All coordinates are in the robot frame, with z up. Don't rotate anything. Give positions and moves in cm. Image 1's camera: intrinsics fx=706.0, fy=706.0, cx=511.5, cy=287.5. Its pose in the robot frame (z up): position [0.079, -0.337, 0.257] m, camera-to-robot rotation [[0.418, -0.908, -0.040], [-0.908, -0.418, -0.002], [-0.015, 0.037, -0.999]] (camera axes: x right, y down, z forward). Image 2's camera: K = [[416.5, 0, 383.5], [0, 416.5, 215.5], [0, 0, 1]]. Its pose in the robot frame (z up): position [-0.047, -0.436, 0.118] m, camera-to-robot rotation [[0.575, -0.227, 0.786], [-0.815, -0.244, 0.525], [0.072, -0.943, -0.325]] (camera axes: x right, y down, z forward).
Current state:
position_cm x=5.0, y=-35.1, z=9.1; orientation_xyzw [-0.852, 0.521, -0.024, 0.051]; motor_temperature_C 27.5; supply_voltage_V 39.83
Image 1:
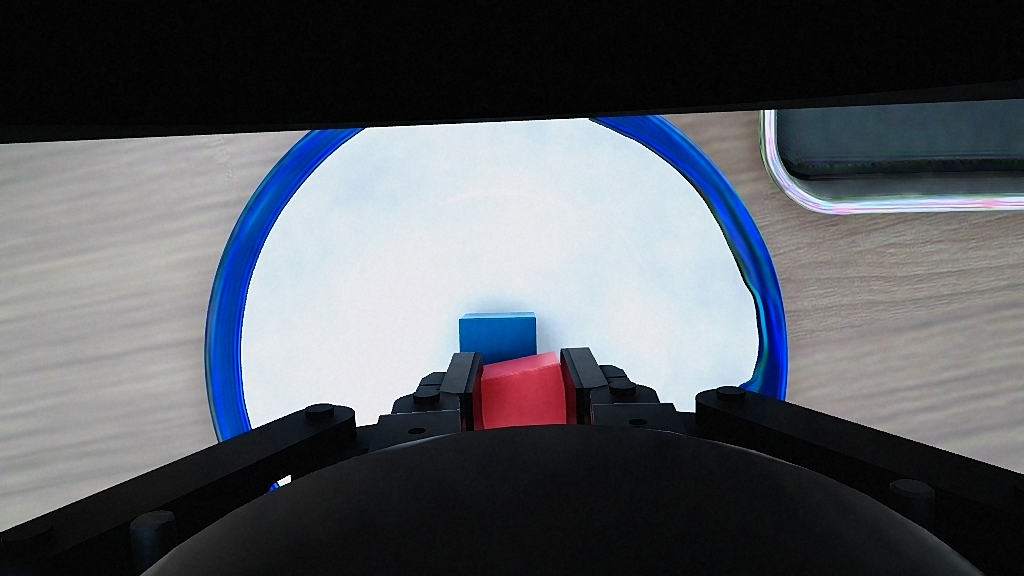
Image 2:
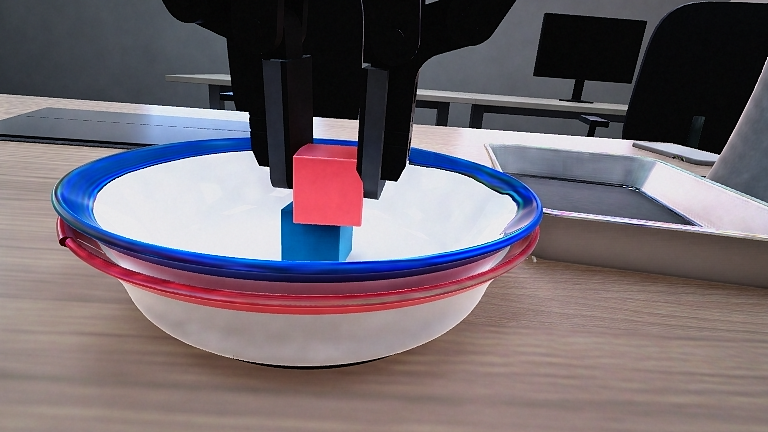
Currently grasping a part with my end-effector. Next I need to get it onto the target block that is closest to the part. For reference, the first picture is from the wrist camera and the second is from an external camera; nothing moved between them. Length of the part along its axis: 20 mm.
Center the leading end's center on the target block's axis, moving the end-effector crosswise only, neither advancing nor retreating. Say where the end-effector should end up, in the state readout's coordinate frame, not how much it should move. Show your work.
Now at x=5.0, y=-35.1, z=9.1
Move by x=0.6, y=1.1, z=0.0
x: 5.0 + 0.6 = 5.6
y: -35.1 + 1.1 = -34.0
z: 9.1 + 0.0 = 9.1
Final answer: x=5.6, y=-34.0, z=9.1
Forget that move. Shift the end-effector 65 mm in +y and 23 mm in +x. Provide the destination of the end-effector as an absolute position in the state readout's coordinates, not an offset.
x=7.3, y=-28.6, z=9.1
